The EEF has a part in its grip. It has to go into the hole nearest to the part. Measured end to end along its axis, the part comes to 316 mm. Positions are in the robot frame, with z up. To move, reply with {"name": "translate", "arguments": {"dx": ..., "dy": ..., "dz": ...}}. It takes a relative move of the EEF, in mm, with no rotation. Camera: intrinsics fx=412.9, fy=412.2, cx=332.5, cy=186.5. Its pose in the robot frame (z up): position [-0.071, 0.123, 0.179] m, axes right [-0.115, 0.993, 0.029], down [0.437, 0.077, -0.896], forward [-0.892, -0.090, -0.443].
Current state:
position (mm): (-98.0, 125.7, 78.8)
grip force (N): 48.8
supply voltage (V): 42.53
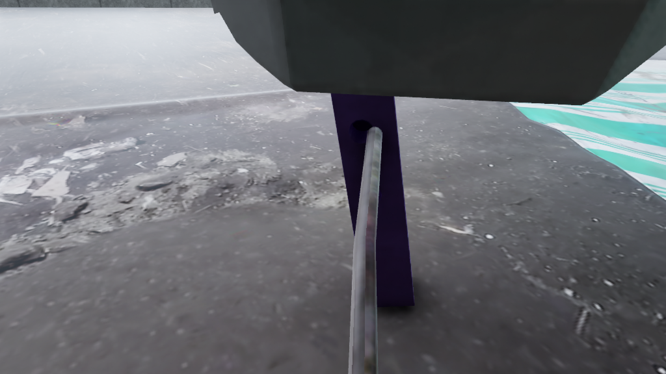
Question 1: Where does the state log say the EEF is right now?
(-98.0, 125.7, 78.8)
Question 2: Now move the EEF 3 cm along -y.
{"name": "translate", "arguments": {"dx": 0.0, "dy": -30.0, "dz": 0.0}}
